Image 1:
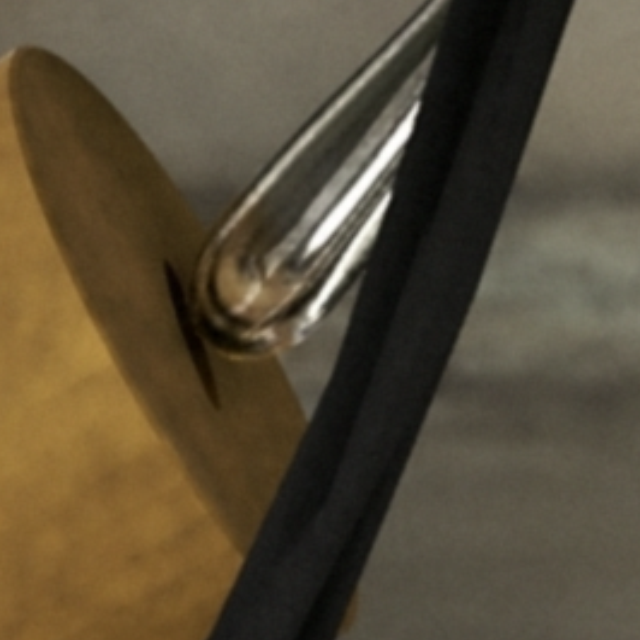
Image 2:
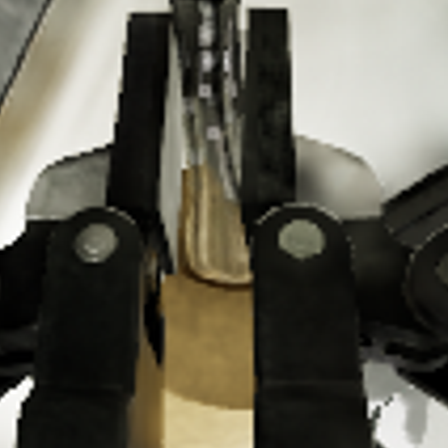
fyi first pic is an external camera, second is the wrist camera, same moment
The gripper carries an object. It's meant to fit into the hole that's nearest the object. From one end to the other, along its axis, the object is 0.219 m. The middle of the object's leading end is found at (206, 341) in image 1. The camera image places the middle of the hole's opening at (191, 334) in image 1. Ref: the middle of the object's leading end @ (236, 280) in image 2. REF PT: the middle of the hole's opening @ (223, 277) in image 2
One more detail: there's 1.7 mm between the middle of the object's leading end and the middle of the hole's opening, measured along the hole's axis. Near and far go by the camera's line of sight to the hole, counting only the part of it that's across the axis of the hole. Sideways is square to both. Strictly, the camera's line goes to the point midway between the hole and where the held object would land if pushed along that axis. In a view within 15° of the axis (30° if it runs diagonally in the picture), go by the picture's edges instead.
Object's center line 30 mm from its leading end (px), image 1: (381, 135)
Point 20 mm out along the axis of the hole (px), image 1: (345, 248)
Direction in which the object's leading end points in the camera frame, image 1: [-0.65, 0.76, 0.05]
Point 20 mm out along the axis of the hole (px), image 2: (245, 234)
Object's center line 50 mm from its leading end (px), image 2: (224, 182)
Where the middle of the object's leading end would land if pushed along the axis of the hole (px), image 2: (235, 284)
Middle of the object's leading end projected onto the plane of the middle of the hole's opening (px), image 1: (192, 348)

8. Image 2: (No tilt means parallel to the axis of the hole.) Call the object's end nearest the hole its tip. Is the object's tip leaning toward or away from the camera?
It's leaning away from the camera.

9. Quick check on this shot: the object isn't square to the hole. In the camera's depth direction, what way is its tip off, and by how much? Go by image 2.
Away from the camera, 16°

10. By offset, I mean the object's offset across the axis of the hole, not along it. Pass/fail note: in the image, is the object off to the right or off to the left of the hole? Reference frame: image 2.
Off to the right

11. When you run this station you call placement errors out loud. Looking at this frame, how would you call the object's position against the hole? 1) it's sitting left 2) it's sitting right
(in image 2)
2
